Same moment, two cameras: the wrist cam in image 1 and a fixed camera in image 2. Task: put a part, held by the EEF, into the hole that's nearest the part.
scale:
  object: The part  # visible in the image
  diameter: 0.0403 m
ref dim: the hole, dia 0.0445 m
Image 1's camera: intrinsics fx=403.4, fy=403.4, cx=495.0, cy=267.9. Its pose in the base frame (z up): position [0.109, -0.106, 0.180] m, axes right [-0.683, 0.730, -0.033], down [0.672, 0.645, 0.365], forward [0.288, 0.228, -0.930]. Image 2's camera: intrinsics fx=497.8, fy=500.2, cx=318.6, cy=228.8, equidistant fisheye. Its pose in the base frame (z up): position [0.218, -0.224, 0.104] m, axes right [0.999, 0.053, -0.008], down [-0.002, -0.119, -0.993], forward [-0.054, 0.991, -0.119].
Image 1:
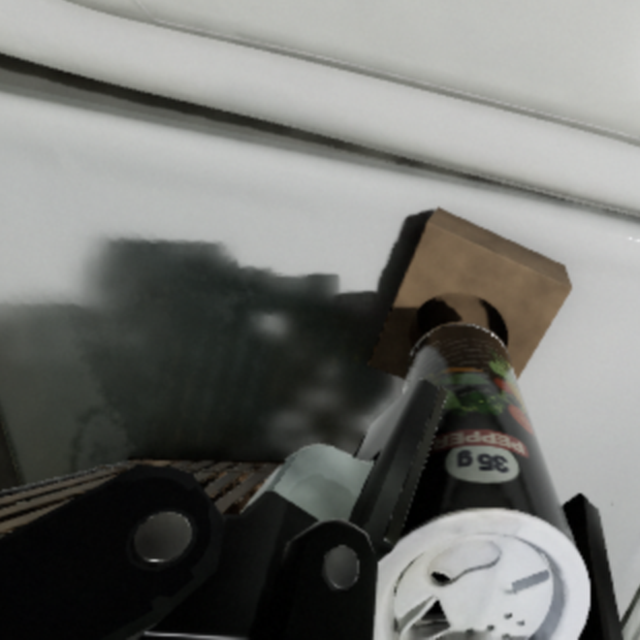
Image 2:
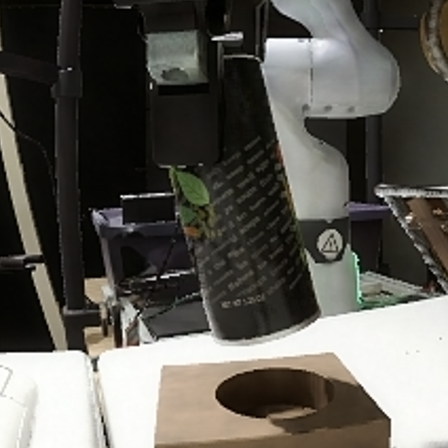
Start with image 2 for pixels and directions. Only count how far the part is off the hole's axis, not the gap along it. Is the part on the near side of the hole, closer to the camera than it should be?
No

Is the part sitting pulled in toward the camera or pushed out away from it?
Pushed out away from the camera, 2.7 mm.

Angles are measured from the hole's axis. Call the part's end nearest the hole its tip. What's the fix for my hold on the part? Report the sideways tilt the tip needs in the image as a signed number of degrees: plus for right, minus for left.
-13°
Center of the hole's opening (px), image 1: (458,337)
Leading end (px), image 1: (459,370)
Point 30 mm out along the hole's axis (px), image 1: (449,379)
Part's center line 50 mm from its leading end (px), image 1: (465,453)
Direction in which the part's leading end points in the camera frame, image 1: [-0.12, -0.20, 0.97]
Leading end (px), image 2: (266,325)
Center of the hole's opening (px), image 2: (275,390)
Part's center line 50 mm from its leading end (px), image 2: (231,189)
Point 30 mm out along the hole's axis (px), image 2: (272,313)
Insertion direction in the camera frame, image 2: [0.01, 0.99, 0.12]
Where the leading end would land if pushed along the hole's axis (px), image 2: (269,387)
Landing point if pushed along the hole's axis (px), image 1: (466,337)
